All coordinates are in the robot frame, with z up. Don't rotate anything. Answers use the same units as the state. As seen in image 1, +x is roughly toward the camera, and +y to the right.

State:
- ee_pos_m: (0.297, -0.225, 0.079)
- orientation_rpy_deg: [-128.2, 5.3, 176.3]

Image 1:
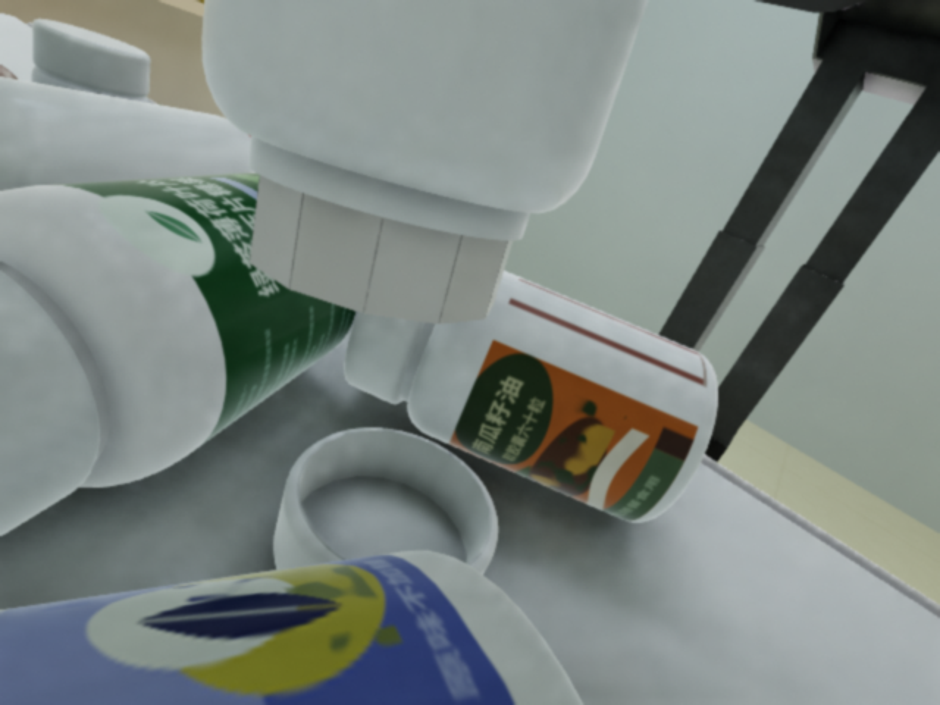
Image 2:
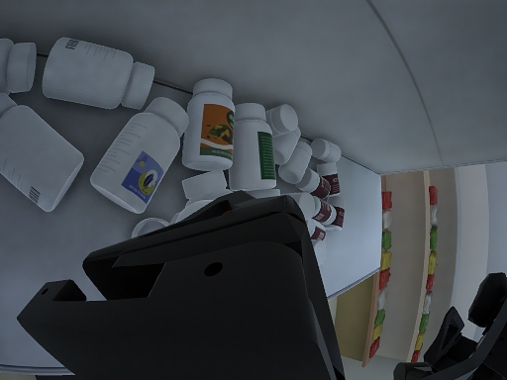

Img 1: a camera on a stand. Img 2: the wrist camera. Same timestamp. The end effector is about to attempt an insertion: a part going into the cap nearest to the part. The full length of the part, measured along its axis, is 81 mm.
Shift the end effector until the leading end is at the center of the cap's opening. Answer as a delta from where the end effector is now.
(-0.002, 0.015, -0.040)
